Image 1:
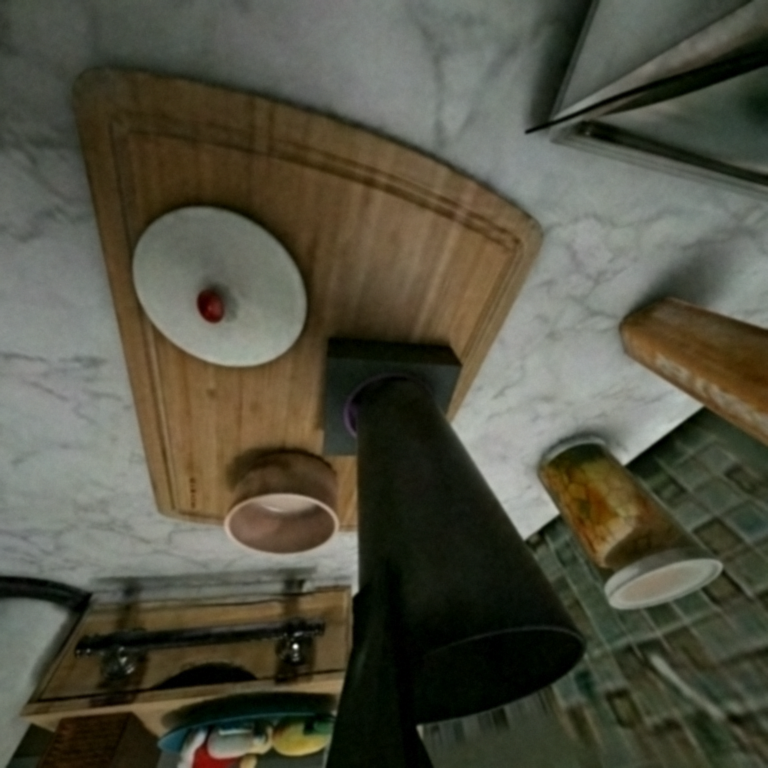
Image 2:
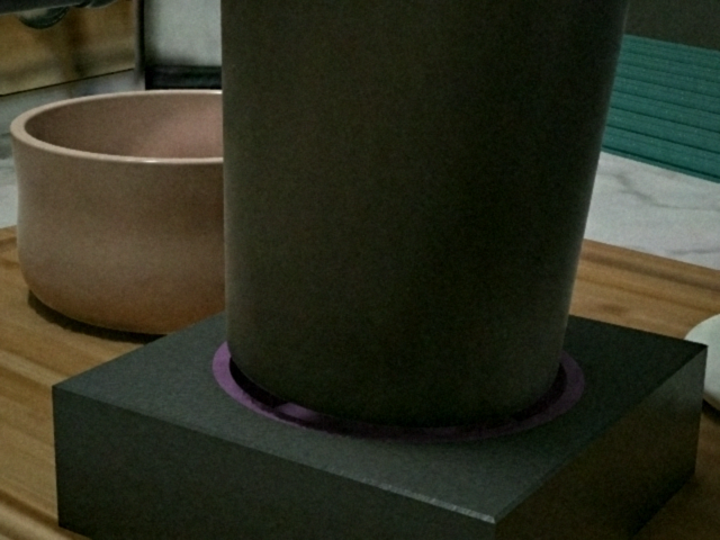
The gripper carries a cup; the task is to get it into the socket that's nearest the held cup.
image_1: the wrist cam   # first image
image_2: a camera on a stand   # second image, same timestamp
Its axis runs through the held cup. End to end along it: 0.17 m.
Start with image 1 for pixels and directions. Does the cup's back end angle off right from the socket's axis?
yes

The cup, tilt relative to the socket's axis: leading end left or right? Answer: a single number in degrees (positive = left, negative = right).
3

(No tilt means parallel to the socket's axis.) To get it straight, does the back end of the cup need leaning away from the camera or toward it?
Away from the camera
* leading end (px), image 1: (396, 415)
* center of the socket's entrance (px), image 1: (389, 413)
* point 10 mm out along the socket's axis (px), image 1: (391, 421)
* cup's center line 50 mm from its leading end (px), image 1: (408, 457)
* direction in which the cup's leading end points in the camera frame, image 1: [-0.14, -0.51, 0.85]
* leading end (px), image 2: (390, 355)
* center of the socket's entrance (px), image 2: (397, 365)
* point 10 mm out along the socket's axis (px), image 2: (398, 323)
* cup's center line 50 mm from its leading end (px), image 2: (408, 134)
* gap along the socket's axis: 4.2 mm
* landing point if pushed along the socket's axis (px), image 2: (389, 373)
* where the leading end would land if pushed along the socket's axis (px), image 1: (395, 412)

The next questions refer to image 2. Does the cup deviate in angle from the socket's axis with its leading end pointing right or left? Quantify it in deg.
left, 3°

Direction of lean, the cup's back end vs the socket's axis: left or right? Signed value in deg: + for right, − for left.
3
